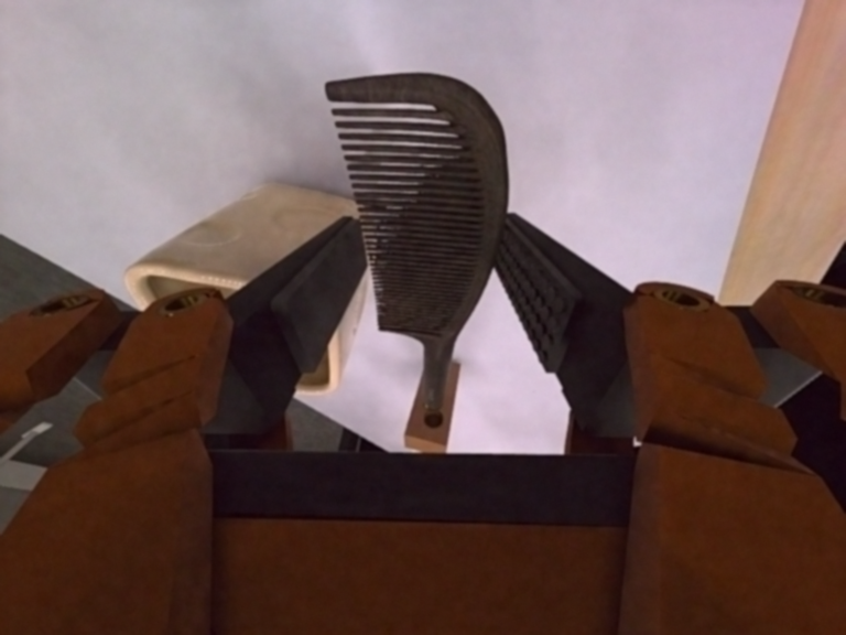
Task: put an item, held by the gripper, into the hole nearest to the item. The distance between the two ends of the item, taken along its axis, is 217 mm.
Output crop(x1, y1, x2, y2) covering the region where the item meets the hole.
crop(380, 320, 500, 440)
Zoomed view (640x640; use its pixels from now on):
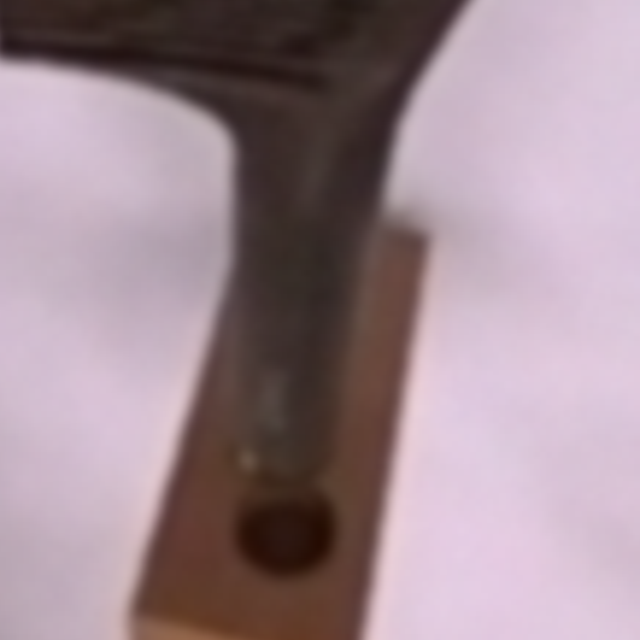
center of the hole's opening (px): x=284, y=525
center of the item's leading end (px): x=282, y=439
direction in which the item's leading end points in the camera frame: [-0.01, 0.64, 0.77]
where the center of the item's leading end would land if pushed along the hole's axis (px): x=277, y=509
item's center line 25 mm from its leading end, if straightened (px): x=287, y=360
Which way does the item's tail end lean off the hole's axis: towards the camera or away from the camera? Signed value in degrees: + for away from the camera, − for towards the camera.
-7
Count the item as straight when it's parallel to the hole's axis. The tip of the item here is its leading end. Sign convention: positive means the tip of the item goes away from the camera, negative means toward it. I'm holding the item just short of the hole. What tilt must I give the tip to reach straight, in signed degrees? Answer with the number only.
-7
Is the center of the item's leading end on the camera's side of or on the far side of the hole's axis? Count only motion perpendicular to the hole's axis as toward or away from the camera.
far side
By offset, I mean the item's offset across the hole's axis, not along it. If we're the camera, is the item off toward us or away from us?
away from us
